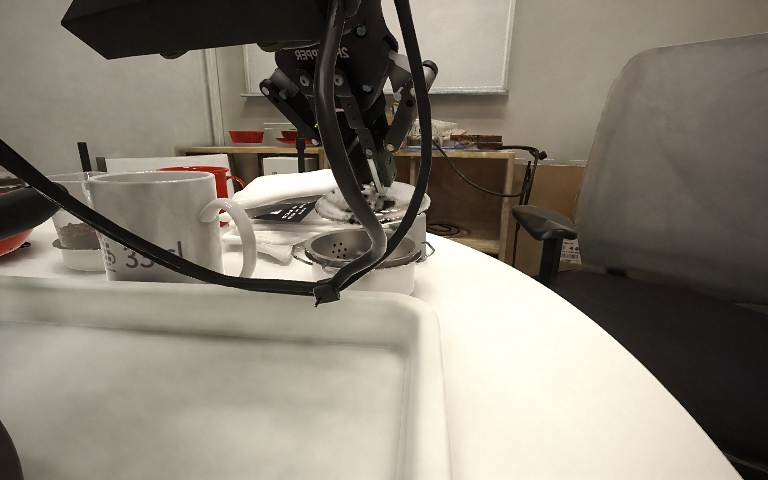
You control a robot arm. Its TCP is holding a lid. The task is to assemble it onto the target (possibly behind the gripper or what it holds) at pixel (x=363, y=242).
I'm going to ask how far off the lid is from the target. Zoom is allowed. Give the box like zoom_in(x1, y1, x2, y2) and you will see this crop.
zoom_in(270, 90, 500, 320)
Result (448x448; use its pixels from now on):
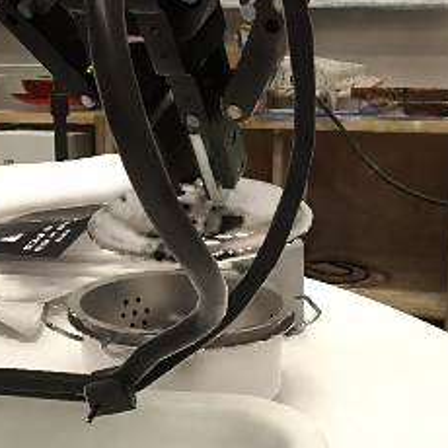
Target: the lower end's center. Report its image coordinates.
(200, 219)
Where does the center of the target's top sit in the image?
(182, 297)
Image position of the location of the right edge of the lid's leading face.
(312, 214)
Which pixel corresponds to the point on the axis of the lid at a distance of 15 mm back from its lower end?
(198, 186)
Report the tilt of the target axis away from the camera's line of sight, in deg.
74°
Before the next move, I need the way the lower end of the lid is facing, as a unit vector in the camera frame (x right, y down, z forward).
[0.04, 0.90, 0.44]
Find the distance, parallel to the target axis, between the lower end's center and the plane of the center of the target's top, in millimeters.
34.4 mm
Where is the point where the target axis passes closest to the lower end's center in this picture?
(182, 220)
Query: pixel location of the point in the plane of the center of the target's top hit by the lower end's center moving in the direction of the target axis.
(199, 295)
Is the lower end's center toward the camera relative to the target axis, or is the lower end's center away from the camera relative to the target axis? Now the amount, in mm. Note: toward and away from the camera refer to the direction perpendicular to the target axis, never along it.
Hard to tell from this view: somewhere between 0.0 mm and 13.0 mm away. I'd look again from closer, or from another side.
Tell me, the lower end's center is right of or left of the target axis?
Right
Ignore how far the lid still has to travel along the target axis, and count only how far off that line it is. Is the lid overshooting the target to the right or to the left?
right
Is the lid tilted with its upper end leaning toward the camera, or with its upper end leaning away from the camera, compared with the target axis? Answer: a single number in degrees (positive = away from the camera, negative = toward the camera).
-10
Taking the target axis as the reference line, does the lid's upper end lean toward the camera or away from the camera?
Toward
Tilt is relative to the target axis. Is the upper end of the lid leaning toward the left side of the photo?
Yes
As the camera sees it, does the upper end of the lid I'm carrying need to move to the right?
Yes
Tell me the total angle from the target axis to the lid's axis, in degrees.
11°
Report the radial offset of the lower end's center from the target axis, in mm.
8.3 mm
